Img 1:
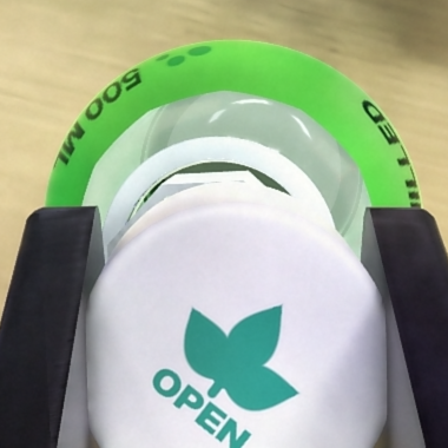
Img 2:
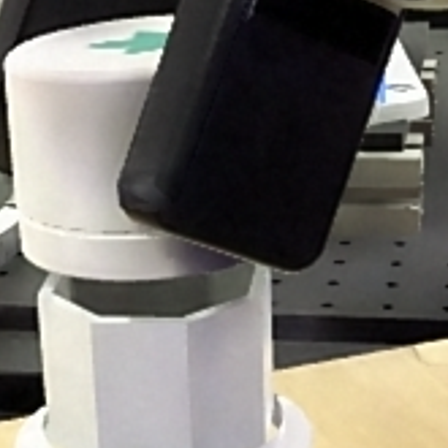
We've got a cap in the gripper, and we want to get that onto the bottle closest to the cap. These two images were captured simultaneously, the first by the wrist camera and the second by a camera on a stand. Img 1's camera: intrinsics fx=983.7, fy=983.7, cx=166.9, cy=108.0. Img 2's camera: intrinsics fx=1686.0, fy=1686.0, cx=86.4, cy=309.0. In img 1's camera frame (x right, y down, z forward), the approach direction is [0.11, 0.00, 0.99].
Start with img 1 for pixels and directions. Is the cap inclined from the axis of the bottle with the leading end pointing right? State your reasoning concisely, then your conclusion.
Leading end at (231, 315)
20 mm back along its center line: (233, 360)
If it were straight, that would be at (220, 361)
The difference has a component of 12.9 px right
At about 10.94 px/mm, that's 12.9 / 10.94 = 1.2 mm
Its back end leans asin(1.2 / 20) = 3° that way, so its leading end points left
Final answer: no

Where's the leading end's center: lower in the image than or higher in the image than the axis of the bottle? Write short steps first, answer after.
Leading end at (231, 315), bottle at (208, 282)
Gap along the axis ≈ 3.4 mm
Pushed straight on, it lands at (232, 309)
Its miss has a component of 26.3 px down in the image
Scale that way ≈ 8.67 px/mm
Offset = 26.3 / 8.67 = 3.0 mm
Final answer: lower
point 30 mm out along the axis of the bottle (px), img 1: (184, 345)
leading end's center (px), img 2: (162, 234)
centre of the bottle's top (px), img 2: (154, 278)
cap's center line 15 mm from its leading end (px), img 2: (150, 96)
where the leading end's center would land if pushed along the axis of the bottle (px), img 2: (164, 264)
